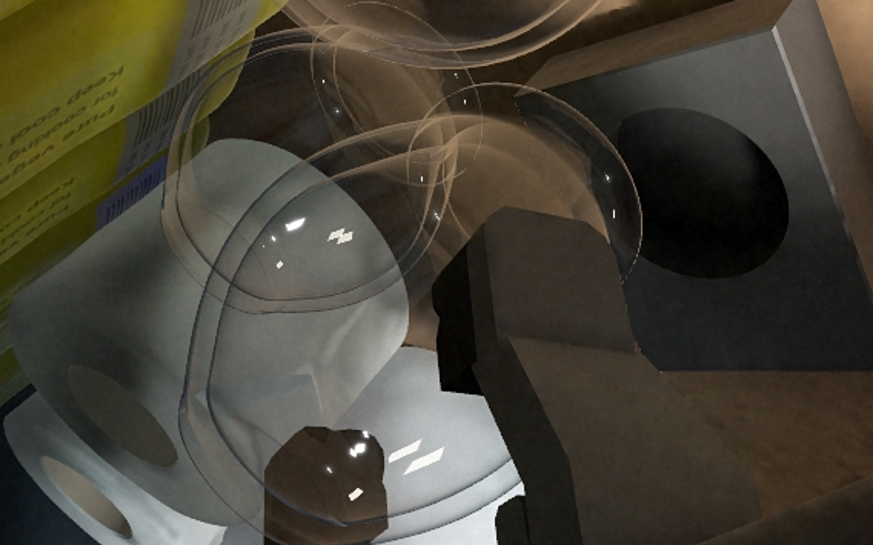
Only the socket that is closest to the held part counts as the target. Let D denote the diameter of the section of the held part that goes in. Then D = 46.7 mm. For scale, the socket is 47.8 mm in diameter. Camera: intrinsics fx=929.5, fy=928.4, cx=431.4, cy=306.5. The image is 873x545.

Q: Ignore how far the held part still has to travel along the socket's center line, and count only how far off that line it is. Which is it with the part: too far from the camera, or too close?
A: Too close to the camera, 24.3 mm.

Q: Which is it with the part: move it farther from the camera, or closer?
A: Move it farther from the camera, 24.3 mm.

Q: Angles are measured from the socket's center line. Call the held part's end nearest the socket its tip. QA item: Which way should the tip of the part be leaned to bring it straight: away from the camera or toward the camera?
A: The tip should be leaned 5.0° toward the camera.

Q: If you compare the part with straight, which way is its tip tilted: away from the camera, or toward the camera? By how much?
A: Away from the camera, 5.0 degrees

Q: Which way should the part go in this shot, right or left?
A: It should go right.

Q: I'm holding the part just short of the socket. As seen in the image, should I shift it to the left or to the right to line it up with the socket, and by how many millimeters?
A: To the right, 26.1 mm
